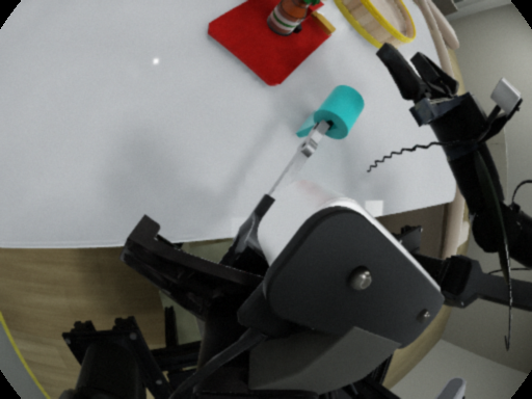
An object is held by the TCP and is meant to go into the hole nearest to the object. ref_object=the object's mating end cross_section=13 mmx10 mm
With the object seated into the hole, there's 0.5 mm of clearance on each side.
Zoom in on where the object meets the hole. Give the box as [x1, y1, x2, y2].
[250, 90, 360, 200]
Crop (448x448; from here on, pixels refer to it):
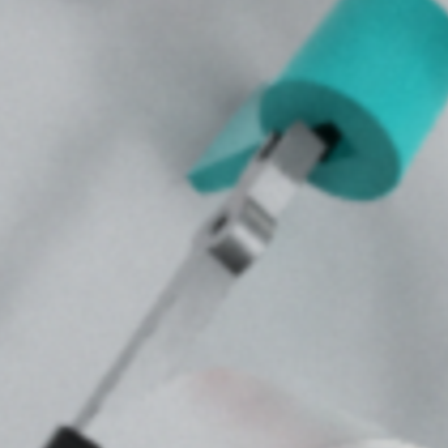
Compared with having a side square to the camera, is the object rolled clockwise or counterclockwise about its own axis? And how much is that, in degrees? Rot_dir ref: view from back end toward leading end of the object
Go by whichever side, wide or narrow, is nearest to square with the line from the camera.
Unclear from this view: probably between 36° clockwise and 3° clockwise. I'd look again from closer, or from another side.
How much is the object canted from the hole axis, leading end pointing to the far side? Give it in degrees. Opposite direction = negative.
-6
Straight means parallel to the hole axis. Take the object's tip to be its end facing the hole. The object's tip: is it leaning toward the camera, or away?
toward
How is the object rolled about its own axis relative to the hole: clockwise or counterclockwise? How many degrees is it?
Unclear from this view: somewhere between 17° clockwise and 16° counterclockwise. A closer look or another angle would help.
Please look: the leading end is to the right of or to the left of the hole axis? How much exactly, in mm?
6.4 mm left
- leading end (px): (299, 137)
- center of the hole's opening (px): (327, 143)
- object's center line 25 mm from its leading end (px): (249, 211)
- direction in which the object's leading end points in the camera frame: [0.57, -0.82, 0.10]
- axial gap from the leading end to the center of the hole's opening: 2.1 mm
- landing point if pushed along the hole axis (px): (303, 132)
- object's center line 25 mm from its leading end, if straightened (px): (250, 205)
